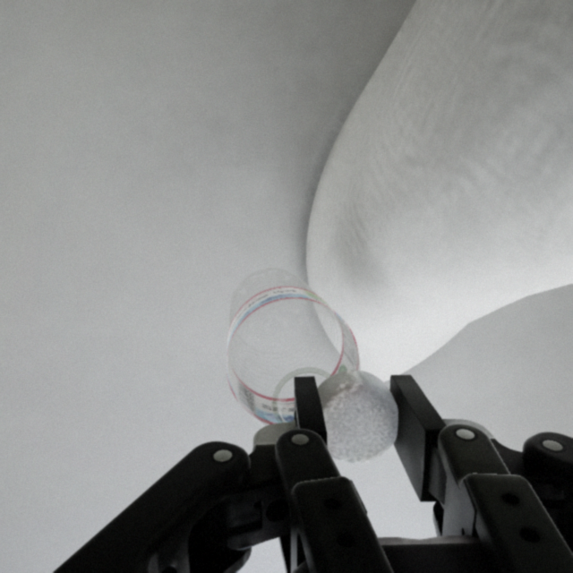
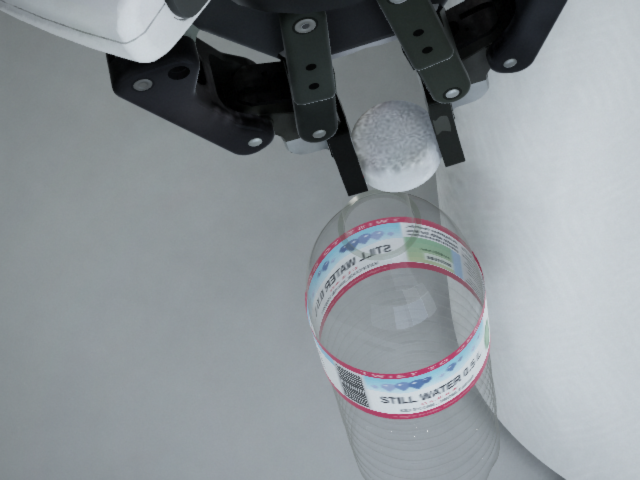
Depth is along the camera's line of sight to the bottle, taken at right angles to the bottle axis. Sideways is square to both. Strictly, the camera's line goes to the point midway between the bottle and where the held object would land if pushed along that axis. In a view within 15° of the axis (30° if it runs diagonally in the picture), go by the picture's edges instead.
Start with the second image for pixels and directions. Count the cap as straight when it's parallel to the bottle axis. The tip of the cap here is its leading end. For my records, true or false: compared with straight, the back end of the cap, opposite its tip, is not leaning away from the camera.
True
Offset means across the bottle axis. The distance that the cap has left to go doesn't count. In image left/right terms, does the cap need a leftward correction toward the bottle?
Yes
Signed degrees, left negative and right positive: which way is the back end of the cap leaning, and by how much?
-4°
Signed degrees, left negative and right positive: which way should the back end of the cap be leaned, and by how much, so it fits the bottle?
+4°
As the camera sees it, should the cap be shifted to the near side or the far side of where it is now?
the near side
